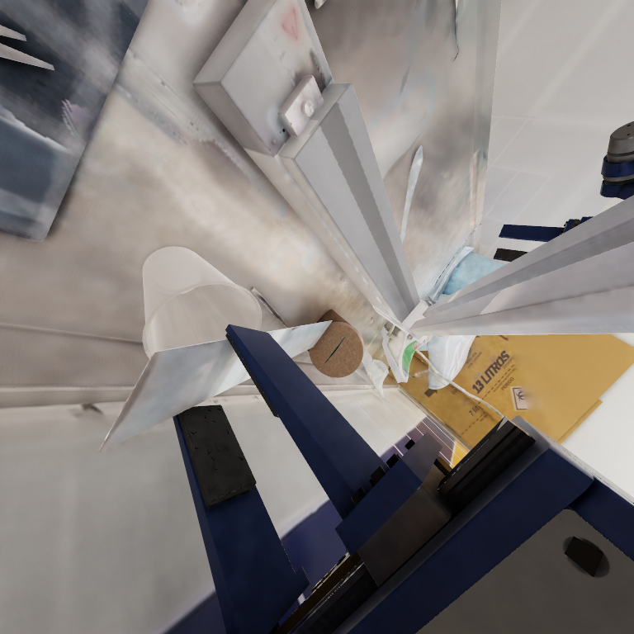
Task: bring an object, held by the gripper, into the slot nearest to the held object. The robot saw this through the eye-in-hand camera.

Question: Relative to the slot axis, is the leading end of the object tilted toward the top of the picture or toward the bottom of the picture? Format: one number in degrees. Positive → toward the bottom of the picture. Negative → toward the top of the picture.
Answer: 1
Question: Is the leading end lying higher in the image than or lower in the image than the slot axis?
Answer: Higher
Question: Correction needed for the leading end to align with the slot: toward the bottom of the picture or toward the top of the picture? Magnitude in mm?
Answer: 23.9 mm down
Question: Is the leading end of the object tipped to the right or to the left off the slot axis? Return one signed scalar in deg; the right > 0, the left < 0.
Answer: 1
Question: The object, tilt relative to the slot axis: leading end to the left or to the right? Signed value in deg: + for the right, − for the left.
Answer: 1
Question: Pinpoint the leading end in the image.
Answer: (322, 333)
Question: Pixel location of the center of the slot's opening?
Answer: (335, 350)
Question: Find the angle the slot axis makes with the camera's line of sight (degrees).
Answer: 15
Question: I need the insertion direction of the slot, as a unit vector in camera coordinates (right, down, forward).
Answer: [0.27, -0.04, 0.96]
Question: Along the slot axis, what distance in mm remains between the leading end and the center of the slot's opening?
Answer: Can't tell exactly at this size: probably 0 to 7 mm. A closer look would help.
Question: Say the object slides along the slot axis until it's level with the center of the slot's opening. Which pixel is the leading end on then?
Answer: (322, 333)
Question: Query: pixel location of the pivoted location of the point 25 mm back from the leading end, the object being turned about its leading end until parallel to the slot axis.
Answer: (318, 335)
